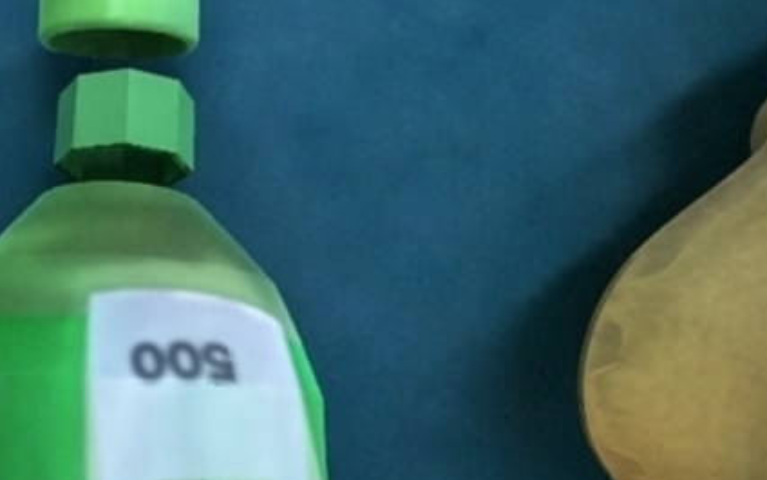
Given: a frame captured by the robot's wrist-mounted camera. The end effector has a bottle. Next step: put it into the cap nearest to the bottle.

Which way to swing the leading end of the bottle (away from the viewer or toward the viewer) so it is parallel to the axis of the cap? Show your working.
If it were straight, the bottle would be seen about 82° from end-on
It's seen about 65° from end-on
Its rear end leans 82 - 65 = 17° toward the viewer, so its leading end points away from the viewer
Answer: Toward

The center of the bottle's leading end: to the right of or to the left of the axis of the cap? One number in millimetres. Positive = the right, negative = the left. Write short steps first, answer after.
Leading end at (126, 98), cap at (118, 44)
Gap along the axis ≈ 10.2 mm
Pushed straight in, it lands at (128, 46)
Its miss has a component of 10.2 px to the right
Scale that way ≈ 5.2 px/mm
Offset = 10.2 / 5.2 = 2.0 mm
Answer: 2.0

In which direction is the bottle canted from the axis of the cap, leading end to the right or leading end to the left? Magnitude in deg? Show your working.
Leading end at (126, 98)
50 mm back along its center line: (113, 372)
If it were straight, that would be at (117, 369)
The difference has a component of 3.9 px to the left
At about 5.75 px/mm, that's 3.9 / 5.75 = 0.7 mm
Its rear end leans asin(0.7 / 50) = 1° that way, so its leading end points to the right
Answer: Right, 1°
